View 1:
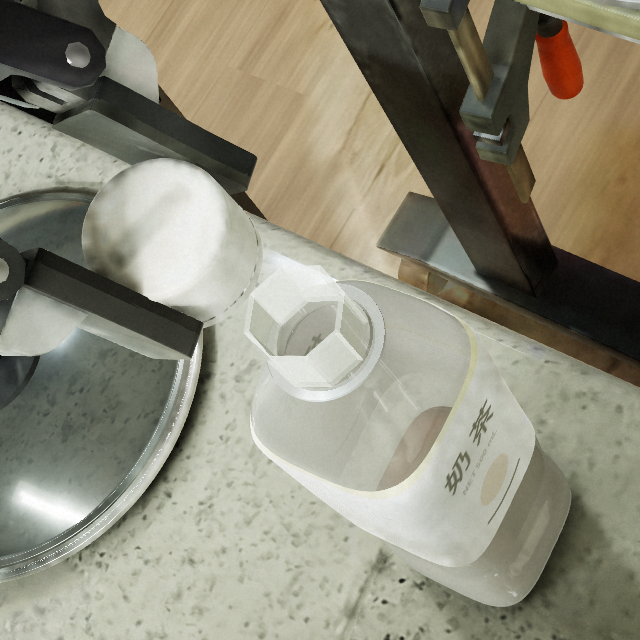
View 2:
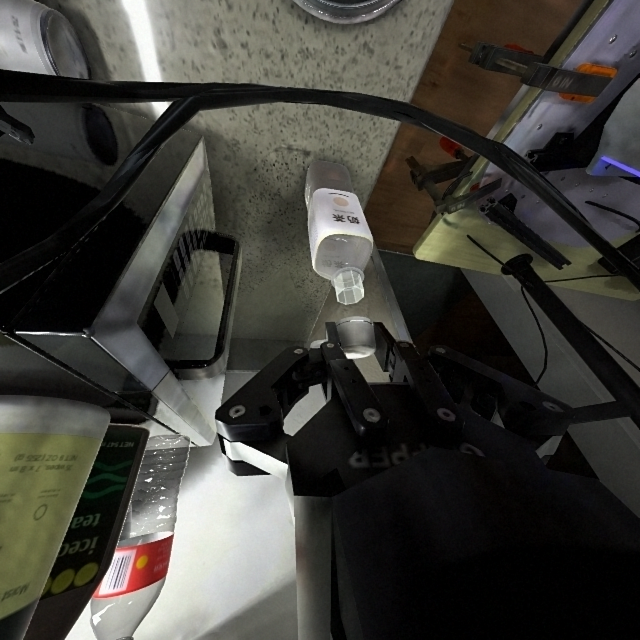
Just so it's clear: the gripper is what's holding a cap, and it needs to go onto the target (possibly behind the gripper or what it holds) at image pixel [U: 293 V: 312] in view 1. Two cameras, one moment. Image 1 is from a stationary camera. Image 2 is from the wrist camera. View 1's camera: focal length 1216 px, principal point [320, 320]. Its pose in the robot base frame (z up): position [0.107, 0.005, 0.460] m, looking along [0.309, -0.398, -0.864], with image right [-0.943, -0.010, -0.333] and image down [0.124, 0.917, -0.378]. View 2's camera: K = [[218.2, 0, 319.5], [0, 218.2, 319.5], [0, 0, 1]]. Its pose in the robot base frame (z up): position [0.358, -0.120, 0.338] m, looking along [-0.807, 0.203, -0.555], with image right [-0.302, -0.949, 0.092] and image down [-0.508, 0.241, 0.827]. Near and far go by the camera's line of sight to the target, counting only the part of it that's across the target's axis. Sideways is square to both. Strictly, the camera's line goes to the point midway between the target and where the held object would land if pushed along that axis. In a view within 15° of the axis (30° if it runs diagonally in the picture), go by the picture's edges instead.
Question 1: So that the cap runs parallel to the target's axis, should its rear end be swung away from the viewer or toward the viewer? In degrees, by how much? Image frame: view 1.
9° away

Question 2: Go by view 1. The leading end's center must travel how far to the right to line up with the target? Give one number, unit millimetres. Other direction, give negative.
9

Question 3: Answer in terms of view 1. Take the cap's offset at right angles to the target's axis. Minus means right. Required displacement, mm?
-9 mm

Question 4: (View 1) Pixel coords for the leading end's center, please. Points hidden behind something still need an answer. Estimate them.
[192, 262]

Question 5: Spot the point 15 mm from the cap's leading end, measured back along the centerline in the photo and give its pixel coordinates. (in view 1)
[168, 239]

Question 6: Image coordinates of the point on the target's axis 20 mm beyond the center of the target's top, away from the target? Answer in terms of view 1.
[262, 277]

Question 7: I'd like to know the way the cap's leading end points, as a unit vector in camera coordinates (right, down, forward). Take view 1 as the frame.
[0.23, 0.28, 0.93]

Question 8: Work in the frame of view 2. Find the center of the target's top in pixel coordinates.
[350, 295]

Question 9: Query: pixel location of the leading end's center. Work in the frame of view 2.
[353, 325]

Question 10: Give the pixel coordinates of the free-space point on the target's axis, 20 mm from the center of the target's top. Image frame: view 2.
[354, 313]

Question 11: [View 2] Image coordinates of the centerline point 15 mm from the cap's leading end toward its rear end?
[354, 343]

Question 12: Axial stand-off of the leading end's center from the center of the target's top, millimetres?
36 mm

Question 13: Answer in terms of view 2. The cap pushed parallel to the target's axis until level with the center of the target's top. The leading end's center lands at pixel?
[345, 290]

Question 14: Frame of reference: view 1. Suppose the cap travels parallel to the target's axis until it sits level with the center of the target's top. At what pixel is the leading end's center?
[257, 326]
